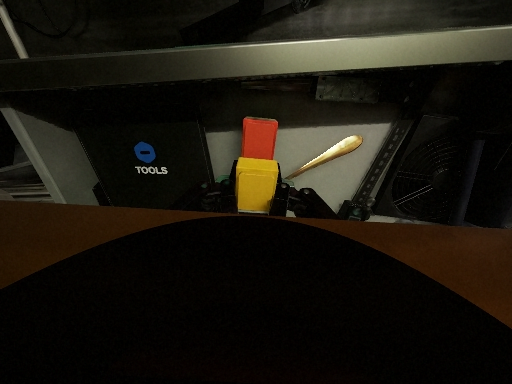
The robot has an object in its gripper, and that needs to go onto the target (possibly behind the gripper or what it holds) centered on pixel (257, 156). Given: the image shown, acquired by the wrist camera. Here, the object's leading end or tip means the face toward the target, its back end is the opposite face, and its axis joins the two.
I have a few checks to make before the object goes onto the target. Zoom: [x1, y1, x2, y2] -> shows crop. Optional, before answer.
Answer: [170, 80, 350, 260]
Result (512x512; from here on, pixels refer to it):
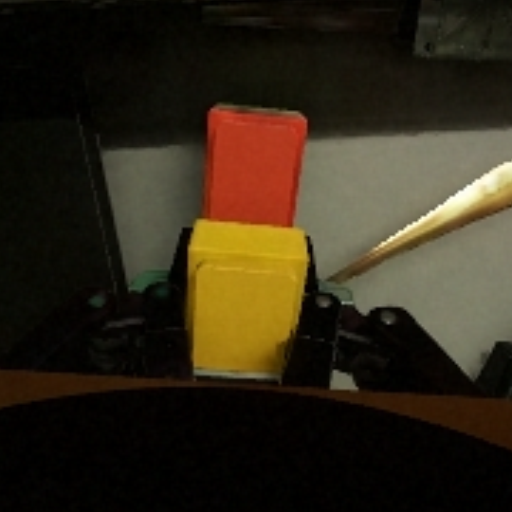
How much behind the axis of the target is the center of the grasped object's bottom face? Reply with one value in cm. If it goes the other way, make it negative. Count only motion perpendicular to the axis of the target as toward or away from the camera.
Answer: 2.73
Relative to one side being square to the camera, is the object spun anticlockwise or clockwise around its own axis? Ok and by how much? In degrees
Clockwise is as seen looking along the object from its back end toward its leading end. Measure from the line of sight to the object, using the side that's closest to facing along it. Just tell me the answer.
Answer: Clockwise, 1°
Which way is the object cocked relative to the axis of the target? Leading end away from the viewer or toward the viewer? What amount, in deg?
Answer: Toward, 8°
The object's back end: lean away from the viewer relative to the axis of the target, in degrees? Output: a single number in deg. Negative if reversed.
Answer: 8
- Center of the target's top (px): (248, 216)
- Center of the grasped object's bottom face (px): (241, 314)
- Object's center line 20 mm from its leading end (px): (238, 351)
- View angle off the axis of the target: 14°
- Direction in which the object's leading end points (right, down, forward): [0.03, -0.55, 0.83]
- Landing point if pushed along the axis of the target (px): (243, 290)
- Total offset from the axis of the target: 2.73 cm
